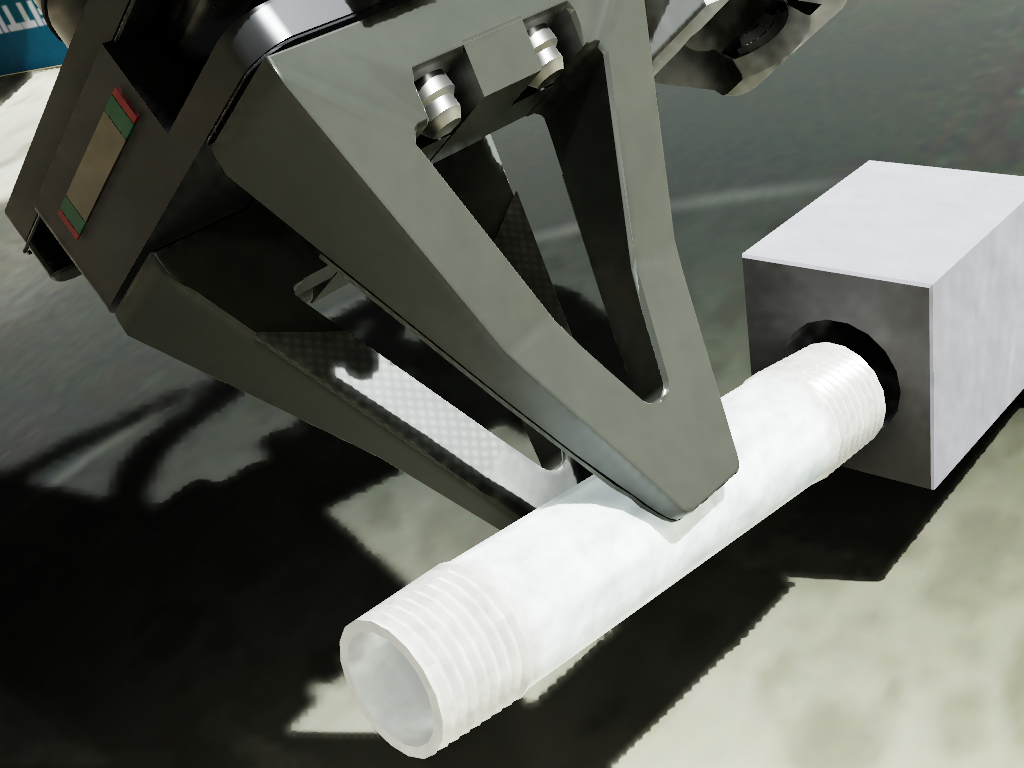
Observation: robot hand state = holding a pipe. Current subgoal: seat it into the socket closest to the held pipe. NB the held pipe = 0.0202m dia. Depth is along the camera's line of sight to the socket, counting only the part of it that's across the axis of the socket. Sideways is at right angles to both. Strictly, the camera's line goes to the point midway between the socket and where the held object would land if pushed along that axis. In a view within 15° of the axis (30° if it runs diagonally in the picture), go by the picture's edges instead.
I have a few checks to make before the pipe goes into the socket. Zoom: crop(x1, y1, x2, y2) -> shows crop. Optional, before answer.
crop(484, 228, 1024, 768)
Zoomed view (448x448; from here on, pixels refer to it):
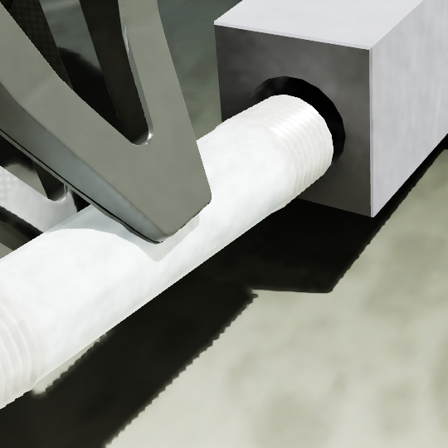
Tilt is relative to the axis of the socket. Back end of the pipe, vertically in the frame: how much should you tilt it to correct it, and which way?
6°, down
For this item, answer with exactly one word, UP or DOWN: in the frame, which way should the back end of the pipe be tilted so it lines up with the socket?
DOWN
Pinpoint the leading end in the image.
[291, 138]
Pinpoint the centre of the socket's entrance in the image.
[295, 125]
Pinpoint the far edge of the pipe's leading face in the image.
[265, 163]
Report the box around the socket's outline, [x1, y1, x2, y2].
[247, 76, 345, 172]
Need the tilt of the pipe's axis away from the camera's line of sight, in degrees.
40°
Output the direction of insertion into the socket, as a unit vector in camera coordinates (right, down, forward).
[0.63, -0.45, 0.63]
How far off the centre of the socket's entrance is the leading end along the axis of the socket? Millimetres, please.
2.8 mm
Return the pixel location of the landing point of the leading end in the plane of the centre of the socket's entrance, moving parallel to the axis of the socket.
[298, 132]
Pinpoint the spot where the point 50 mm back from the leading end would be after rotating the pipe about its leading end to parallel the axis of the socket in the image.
[152, 269]
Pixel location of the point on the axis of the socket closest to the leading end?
[288, 131]
